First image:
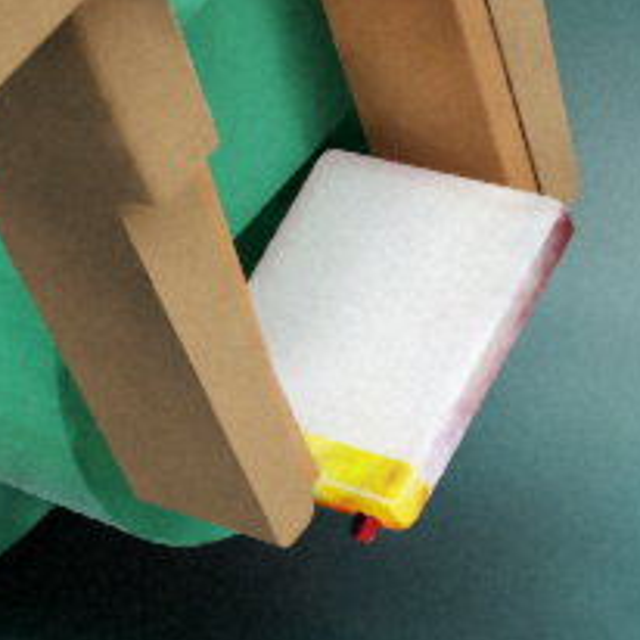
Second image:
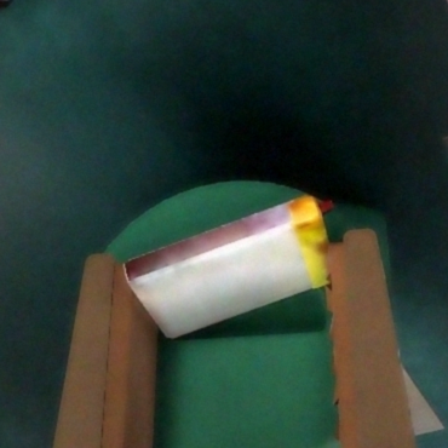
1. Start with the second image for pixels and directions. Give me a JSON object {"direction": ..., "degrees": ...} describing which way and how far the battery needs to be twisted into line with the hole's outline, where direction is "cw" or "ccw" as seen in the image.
{"direction": "cw", "degrees": 16.5}
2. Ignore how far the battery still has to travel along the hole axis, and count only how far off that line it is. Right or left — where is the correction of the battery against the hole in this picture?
Left
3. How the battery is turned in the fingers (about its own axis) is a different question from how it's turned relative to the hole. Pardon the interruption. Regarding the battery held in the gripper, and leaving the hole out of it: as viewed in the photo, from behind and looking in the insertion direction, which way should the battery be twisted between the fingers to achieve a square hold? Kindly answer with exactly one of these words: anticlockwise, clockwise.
clockwise
